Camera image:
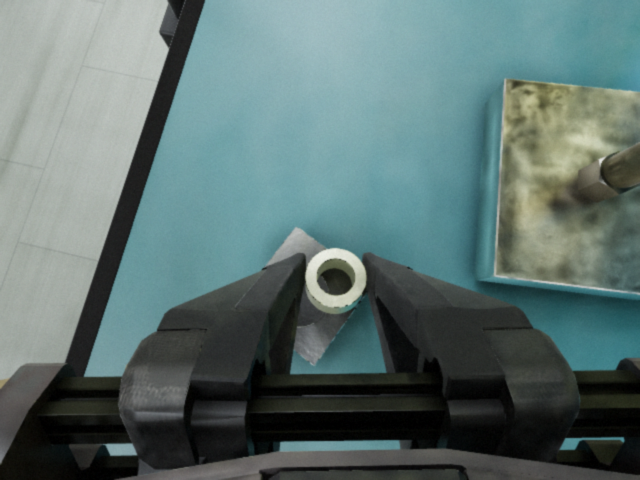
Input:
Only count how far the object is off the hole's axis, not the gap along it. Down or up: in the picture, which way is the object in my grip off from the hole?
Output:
up

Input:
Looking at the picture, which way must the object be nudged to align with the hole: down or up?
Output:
Down

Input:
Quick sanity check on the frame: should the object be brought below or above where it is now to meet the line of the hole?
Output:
Below

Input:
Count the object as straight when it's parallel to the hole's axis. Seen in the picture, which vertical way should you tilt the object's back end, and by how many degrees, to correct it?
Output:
Down, 14°

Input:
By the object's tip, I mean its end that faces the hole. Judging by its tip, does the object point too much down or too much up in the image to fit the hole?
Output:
down

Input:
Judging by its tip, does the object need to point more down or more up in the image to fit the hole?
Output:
up

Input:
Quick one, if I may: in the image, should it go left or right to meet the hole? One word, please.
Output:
left

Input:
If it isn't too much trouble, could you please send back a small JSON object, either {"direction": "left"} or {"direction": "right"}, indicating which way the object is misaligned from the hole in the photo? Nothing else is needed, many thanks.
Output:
{"direction": "right"}

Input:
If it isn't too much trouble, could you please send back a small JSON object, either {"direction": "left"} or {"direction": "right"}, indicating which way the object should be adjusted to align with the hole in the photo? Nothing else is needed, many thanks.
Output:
{"direction": "left"}
